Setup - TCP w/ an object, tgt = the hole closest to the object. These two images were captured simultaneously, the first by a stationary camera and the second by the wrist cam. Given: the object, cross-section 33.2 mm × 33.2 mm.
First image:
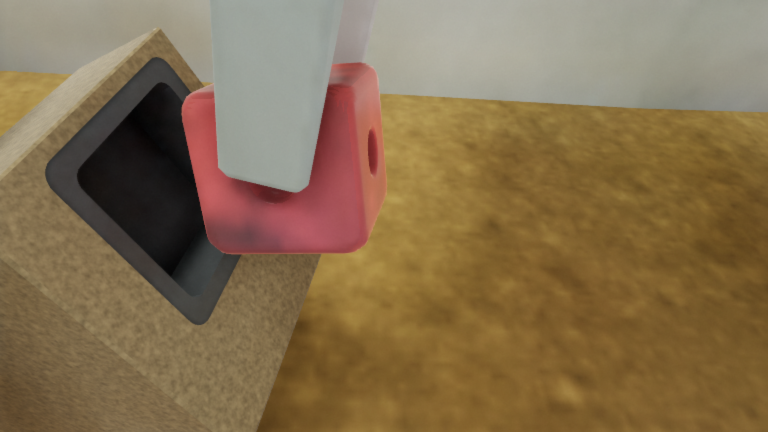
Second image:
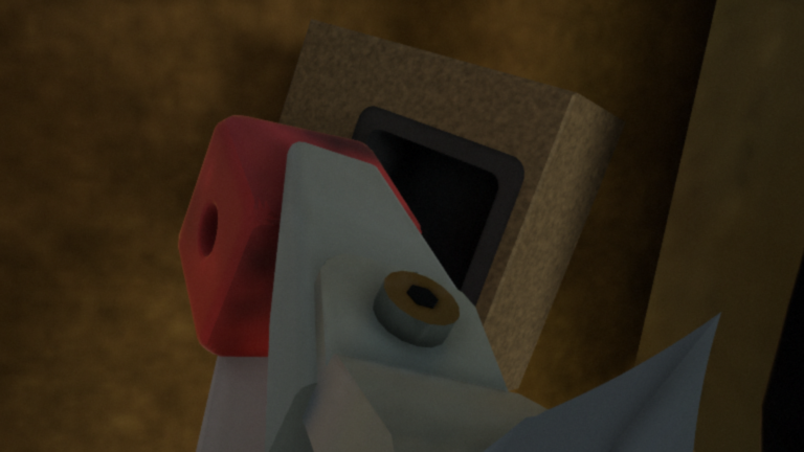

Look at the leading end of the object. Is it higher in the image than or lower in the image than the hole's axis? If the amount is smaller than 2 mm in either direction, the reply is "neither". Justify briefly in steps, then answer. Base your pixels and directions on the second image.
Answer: Leading end at (367, 248), hole at (404, 228)
Gap along the axis ≈ 11.7 mm
Pushed straight in, it lands at (400, 250)
Its miss has a component of 21.5 px toward the bottom of the picture
Scale that way ≈ 4.54 px/mm
Offset = 21.5 / 4.54 = 4.7 mm
So: lower

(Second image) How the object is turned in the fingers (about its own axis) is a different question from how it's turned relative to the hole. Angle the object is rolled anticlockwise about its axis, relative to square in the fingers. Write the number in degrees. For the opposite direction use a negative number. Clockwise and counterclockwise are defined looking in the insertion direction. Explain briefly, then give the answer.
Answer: Across its leading end, its midline runs from (338, 305) to (399, 184)
Square in the fingers, that would run from (339, 307) to (398, 182)
So it's rolled about 2° clockwise
So: -2

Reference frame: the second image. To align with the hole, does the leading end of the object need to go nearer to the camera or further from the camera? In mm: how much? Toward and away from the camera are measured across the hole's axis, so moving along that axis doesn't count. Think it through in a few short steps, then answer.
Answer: The second image: leading end at (367, 248), hole at (404, 228)
The first image: leading end at (224, 157), hole at (179, 187)
Let g be the gap along the axis, d the offset away from the second image's camera, and s the offset downward in the second image
s ≈ 4.7 mm
In the second image it looks 7.1 mm out along the axis: 0.59 g + 0.81 d - 0.02 s = 7.1
In the first image it looks -3.0 mm across the axis (down is positive): 0.71 d - 0.71 s = -3.0
Solving: g = 11.5 mm, d = 0.5 mm
So: 0.5 mm nearer

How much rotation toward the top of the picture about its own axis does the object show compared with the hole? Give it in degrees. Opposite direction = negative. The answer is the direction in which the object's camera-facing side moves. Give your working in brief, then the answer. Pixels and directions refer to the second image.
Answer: Across its leading end, its midline runs from (338, 305) to (399, 184)
Matched to the hole, that would run from (347, 319) to (388, 173)
So it's rolled about 19° toward the bottom of the picture
So: -19

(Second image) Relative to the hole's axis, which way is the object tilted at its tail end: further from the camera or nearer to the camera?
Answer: further

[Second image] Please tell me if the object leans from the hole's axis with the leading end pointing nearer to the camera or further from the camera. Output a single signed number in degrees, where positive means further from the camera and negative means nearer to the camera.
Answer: -21

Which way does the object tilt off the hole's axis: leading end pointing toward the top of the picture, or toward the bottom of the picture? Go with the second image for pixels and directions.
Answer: down

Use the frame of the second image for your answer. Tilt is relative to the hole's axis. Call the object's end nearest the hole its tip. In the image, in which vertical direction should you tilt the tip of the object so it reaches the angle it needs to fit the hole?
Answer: Up
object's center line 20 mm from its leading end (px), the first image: (312, 154)
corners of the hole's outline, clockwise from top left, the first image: (162, 76), (255, 194), (197, 303), (70, 177)
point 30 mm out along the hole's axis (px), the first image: (286, 150)
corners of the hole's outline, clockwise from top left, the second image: (371, 125), (503, 176), (440, 343), (322, 272)
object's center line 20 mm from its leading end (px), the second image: (276, 237)
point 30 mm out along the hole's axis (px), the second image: (308, 219)
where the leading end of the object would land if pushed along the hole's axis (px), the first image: (185, 171)

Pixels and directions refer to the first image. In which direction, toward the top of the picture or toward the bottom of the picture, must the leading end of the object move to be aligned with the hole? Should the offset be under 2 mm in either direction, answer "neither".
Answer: down

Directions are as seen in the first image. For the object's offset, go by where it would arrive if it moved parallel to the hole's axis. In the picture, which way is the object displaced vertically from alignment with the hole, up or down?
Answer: Up

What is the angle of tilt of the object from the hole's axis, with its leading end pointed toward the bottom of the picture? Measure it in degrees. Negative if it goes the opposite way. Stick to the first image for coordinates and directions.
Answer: -16

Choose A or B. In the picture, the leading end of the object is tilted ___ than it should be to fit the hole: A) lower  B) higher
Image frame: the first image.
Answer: B
